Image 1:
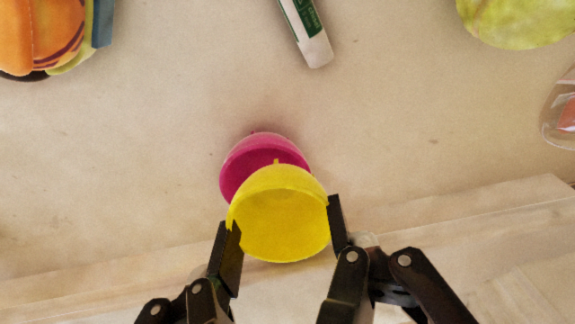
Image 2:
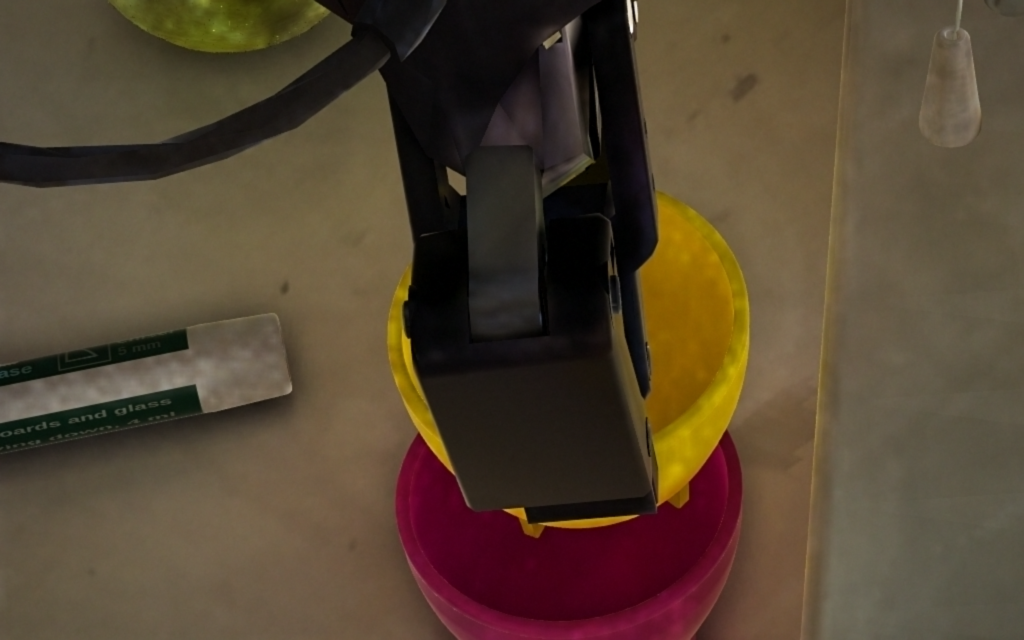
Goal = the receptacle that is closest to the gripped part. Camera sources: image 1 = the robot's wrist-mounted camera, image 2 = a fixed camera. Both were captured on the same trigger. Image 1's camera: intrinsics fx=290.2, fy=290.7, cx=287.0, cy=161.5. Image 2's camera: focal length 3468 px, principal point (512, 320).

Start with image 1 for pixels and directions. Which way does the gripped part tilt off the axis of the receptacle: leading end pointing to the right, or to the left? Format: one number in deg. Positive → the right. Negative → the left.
5
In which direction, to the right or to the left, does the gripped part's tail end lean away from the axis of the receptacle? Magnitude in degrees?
left, 5°
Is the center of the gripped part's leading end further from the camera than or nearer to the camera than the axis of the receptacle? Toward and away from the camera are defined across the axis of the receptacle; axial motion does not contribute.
further
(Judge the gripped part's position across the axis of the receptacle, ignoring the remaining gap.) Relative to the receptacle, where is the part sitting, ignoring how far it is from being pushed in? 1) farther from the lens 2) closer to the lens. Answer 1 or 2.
1
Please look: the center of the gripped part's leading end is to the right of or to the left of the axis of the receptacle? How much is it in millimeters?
right, 10 mm
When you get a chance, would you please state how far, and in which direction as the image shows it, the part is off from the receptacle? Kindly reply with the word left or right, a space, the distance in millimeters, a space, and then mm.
right 10 mm
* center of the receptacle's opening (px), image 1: (265, 184)
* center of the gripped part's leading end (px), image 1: (281, 187)
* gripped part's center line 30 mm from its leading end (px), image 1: (281, 222)
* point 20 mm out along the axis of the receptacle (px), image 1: (266, 206)
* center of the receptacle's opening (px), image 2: (567, 487)
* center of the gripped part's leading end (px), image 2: (589, 434)
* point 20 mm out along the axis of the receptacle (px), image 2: (557, 414)
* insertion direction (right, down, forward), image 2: [0.10, 0.63, 0.77]
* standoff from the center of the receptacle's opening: 2 mm
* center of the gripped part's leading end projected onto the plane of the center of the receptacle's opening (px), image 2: (590, 443)
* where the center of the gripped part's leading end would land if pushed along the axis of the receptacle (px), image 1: (281, 185)
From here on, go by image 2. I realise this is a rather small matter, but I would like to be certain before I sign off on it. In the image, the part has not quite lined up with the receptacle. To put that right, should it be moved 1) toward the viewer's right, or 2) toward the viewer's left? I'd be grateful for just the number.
2
